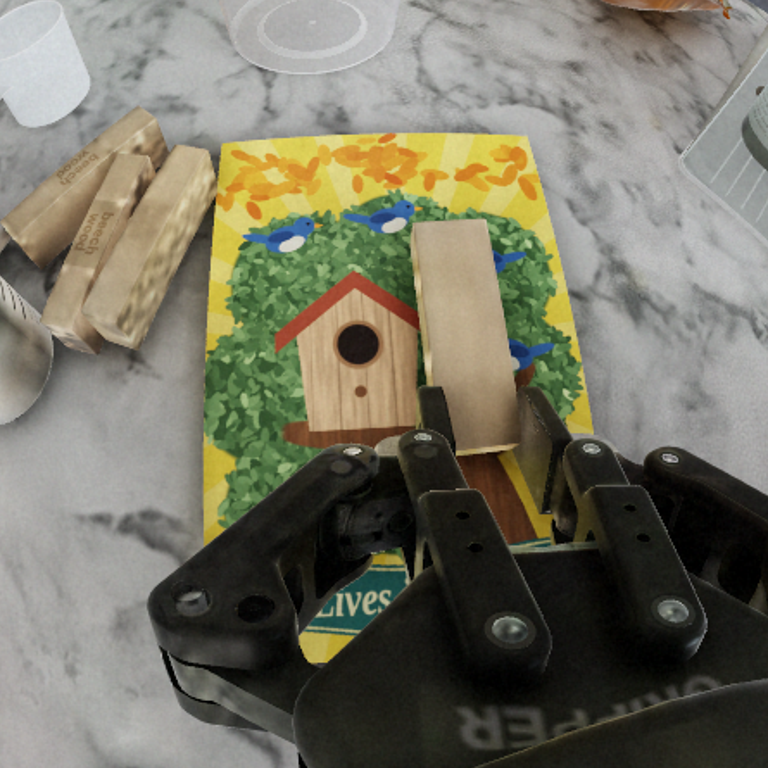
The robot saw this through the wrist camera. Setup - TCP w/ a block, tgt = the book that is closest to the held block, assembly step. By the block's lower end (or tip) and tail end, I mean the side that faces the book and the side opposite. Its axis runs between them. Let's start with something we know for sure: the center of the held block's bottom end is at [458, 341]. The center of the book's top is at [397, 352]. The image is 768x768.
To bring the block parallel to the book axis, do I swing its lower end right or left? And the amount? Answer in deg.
0°

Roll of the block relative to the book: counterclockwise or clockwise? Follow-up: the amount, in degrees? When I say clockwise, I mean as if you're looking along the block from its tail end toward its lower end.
Counterclockwise, 1°

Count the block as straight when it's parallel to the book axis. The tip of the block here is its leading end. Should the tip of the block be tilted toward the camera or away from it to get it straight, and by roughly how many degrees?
Toward the camera, 4°

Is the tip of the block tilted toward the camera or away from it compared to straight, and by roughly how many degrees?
Away from the camera, 4°

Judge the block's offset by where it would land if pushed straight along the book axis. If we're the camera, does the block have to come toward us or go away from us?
toward us

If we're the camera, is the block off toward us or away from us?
away from us

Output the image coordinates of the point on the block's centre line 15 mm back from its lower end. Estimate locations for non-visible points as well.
[466, 325]

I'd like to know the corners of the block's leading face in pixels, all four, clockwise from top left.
[409, 243], [478, 239], [511, 450], [434, 458]

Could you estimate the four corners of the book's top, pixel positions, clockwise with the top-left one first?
[221, 141], [528, 135], [619, 626], [208, 664]

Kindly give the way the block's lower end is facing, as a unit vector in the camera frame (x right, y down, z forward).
[-0.02, 0.28, 0.96]

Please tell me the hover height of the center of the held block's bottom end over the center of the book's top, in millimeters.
5.2 mm

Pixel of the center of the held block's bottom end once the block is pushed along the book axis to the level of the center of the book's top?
[456, 347]

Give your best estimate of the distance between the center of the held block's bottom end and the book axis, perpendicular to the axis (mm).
20.0 mm
